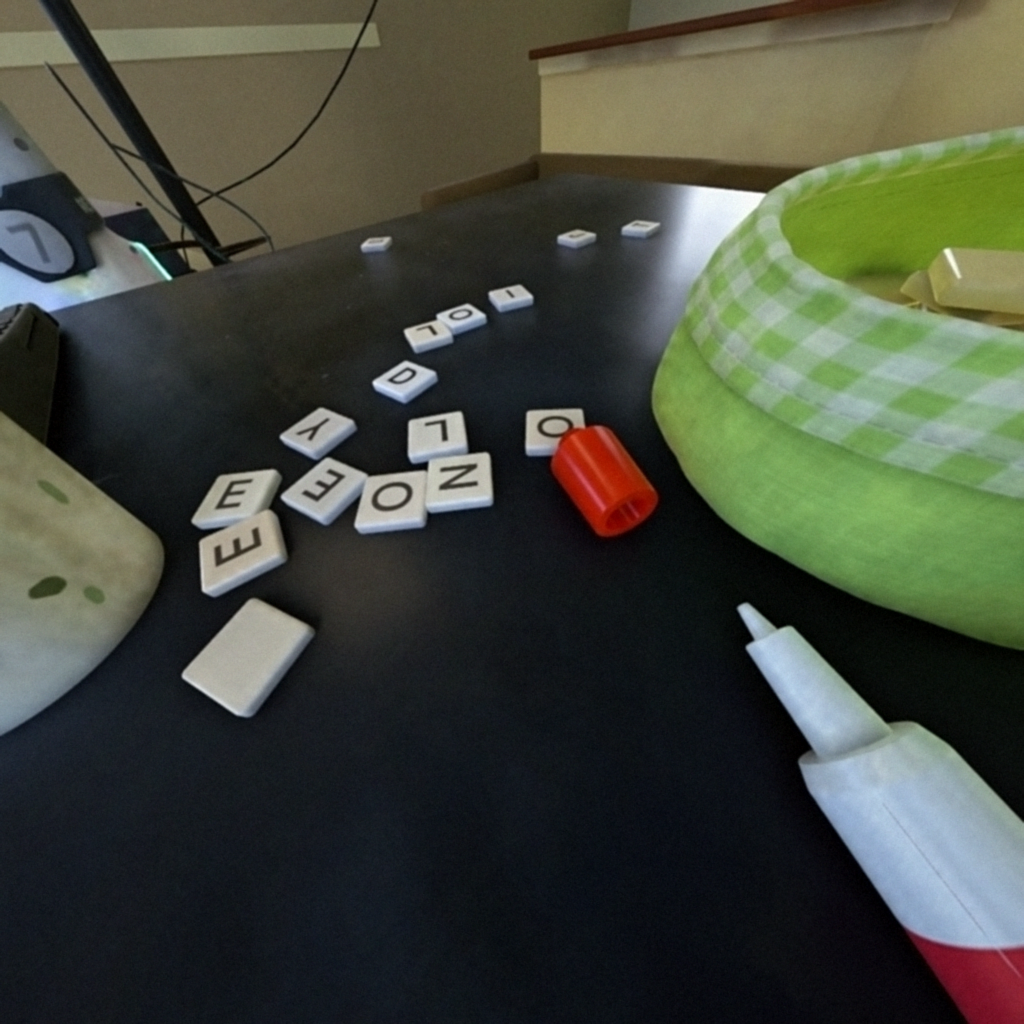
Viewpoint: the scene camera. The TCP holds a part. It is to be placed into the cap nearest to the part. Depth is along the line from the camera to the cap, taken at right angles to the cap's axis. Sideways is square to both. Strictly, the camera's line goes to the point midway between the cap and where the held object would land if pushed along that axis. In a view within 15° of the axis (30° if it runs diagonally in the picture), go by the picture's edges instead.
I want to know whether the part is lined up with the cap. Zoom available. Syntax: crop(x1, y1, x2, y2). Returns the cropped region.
crop(530, 390, 990, 850)
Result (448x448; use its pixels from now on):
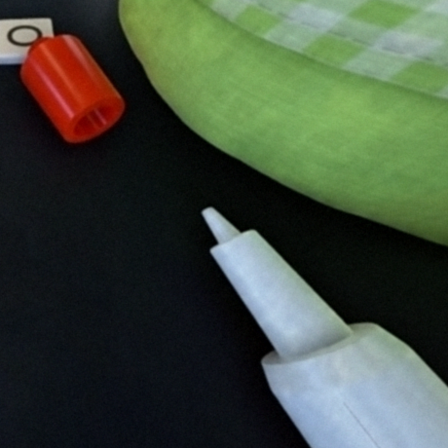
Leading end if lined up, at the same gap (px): [170, 225]
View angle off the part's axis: 82°
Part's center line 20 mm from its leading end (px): [301, 327]

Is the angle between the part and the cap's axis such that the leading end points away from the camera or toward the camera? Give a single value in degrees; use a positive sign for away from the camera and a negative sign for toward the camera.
1
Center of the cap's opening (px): [94, 121]
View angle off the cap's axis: 64°
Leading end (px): [206, 209]

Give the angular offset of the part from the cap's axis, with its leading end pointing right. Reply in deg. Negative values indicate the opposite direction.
1
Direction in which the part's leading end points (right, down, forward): [-0.32, -0.73, 0.60]
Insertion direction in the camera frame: [-0.34, -0.73, 0.59]
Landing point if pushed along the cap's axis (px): [122, 108]
